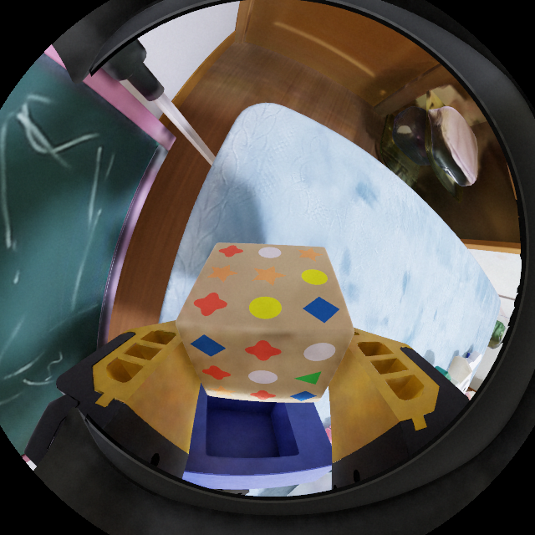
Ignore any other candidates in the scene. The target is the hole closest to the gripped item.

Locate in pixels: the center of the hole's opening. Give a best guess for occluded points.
(249, 420)
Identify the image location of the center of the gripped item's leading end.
(265, 357)
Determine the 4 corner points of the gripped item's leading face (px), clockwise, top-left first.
(226, 318), (310, 322), (319, 402), (206, 396)
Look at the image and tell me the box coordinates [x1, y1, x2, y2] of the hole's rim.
[205, 385, 300, 455]
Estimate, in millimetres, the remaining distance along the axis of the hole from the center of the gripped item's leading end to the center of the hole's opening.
57 mm
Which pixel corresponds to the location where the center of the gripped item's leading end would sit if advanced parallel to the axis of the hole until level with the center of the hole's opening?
(244, 411)
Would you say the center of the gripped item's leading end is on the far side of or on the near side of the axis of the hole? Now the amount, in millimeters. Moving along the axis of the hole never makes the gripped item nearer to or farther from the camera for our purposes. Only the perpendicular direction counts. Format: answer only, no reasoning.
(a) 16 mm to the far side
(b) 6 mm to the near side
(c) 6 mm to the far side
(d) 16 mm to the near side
c
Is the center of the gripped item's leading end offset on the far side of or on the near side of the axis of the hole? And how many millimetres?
far side, 6 mm
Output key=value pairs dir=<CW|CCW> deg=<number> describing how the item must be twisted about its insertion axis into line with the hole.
dir=CCW deg=10
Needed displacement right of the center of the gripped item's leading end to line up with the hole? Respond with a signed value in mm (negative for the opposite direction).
6
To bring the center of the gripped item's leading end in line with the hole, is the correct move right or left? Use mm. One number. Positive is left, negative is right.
-6
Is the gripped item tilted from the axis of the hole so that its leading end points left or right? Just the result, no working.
right
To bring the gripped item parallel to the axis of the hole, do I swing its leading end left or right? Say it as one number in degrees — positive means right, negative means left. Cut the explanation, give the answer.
-10
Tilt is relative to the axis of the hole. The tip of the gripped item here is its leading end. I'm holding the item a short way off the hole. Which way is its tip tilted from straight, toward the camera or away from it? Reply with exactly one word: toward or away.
away
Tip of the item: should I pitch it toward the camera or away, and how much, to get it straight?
Toward, 20°
